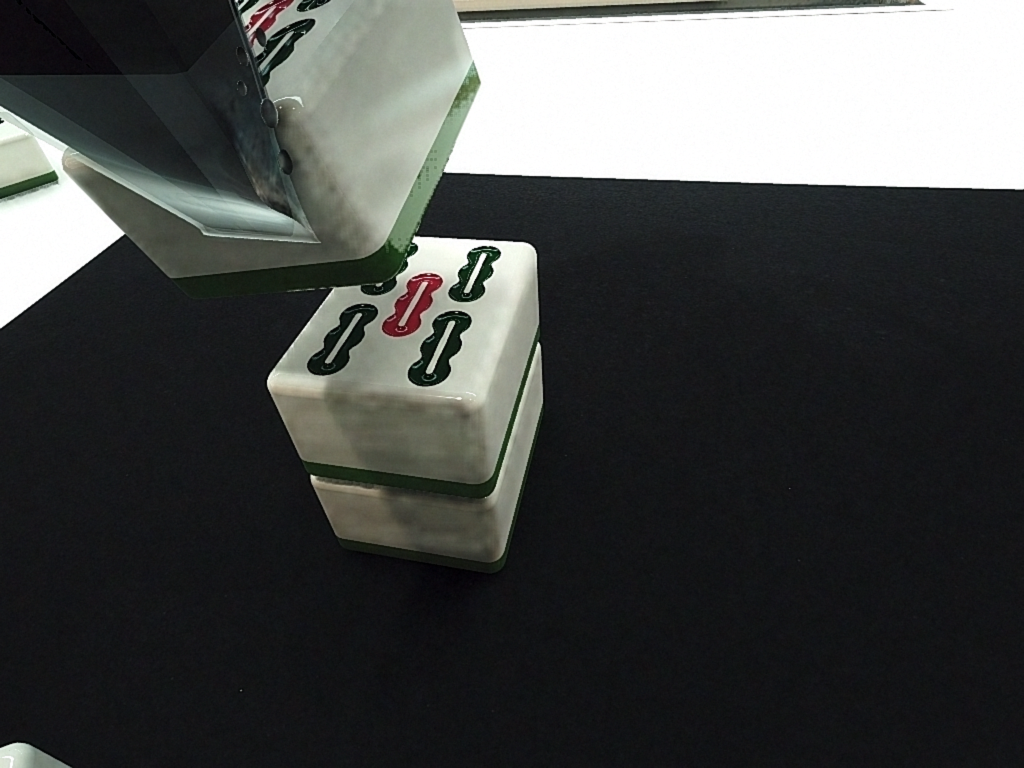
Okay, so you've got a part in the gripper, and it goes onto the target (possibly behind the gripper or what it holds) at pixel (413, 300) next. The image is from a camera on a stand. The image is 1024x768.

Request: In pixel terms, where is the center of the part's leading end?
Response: [346, 185]

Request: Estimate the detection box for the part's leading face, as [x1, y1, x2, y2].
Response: [184, 81, 487, 304]

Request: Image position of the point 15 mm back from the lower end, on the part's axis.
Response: [285, 85]

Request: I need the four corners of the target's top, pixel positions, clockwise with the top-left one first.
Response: [374, 229], [538, 240], [472, 405], [255, 377]

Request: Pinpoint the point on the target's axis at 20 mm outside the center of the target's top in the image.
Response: [389, 184]

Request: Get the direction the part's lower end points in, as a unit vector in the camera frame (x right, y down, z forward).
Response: [0.30, 0.59, 0.75]

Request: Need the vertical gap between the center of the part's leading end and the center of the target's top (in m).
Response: 0.0197

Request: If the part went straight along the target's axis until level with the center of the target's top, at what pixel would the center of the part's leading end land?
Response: [376, 298]

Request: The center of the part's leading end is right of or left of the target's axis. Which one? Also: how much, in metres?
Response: 0.0059 m left

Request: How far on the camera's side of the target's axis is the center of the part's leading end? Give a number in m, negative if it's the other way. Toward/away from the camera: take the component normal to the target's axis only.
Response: -0.0029

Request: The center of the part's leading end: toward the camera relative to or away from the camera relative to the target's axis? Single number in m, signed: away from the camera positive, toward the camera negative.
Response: 0.0029

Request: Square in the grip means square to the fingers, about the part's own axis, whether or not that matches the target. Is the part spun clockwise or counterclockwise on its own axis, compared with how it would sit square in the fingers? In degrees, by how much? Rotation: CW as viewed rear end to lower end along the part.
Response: 0°

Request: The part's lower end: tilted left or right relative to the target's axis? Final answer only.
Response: Right

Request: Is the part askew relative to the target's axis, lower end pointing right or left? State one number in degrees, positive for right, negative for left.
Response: 16

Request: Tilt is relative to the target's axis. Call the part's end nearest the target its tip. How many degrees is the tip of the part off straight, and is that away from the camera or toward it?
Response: 4°, away from the camera

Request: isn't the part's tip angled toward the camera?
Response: no

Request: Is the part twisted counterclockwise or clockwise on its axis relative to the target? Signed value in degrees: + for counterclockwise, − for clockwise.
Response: -1

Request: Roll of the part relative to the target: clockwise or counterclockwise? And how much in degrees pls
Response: 1° clockwise

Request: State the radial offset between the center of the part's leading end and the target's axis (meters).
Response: 0.0066
